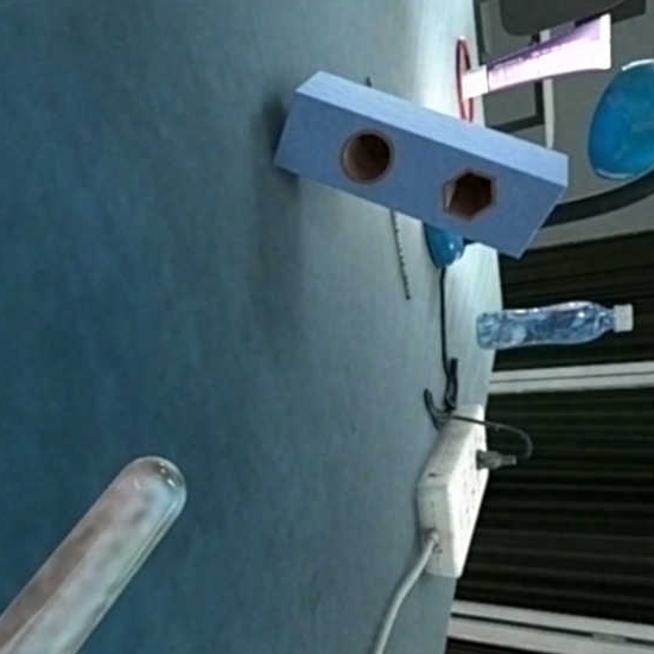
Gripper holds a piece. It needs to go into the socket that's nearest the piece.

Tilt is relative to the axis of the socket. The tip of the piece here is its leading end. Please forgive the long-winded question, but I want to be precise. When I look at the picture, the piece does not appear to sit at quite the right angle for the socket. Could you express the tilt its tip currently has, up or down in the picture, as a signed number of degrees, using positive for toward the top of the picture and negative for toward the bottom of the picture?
+12°
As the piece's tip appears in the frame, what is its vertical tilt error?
Tip tilted up
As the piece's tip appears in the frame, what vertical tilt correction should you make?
Tip tilted down
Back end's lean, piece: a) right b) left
b
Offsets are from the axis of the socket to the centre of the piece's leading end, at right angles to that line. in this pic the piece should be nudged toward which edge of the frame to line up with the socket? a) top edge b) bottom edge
a
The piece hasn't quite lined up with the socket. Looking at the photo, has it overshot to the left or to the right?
It has overshot to the right.
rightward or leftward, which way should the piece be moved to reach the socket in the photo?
leftward
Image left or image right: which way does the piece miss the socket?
Image right
